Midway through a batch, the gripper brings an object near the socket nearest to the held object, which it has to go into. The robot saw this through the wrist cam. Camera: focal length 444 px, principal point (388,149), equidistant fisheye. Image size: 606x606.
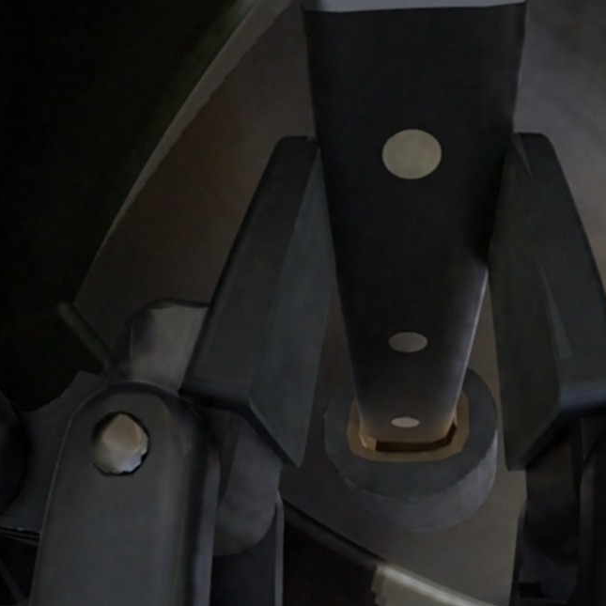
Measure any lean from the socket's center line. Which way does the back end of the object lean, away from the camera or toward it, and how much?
Toward the camera, 8 degrees.

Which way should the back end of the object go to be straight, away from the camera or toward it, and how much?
Away from the camera, 8 degrees.

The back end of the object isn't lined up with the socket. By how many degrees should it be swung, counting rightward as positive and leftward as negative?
-7°

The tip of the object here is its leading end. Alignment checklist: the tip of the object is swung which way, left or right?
left
